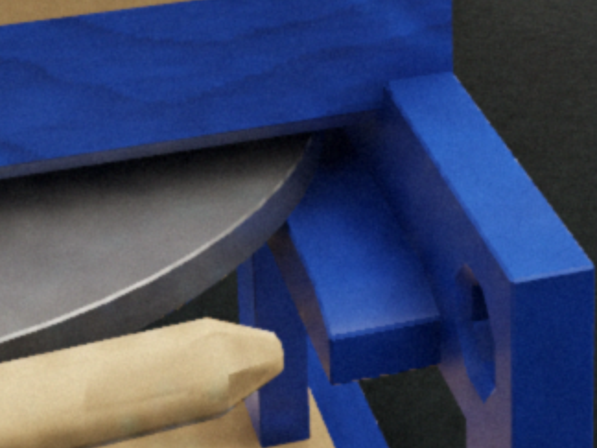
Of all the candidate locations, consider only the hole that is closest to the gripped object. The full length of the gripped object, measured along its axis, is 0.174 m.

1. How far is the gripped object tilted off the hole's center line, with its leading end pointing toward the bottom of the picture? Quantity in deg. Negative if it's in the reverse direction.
-2
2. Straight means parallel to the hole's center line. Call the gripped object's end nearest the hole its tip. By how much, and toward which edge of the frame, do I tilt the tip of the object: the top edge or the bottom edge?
2° toward the bottom edge
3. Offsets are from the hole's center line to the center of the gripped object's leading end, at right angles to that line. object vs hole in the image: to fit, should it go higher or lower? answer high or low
low
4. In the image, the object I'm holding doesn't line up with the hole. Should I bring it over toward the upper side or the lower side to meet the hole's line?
lower
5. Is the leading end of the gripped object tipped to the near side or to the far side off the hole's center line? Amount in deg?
far side, 8°
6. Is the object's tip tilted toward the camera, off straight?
No.
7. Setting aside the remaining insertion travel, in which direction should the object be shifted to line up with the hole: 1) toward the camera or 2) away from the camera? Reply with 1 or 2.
2
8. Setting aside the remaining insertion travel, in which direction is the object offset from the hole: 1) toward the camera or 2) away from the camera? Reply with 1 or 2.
1
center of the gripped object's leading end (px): (278, 352)
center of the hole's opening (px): (475, 332)
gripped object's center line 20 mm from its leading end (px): (53, 404)
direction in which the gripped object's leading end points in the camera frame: [0.89, -0.10, 0.44]
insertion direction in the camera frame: [0.95, -0.11, 0.31]
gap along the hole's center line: 19 mm
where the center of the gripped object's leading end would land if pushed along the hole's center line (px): (483, 312)
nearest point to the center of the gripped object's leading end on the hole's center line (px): (274, 372)
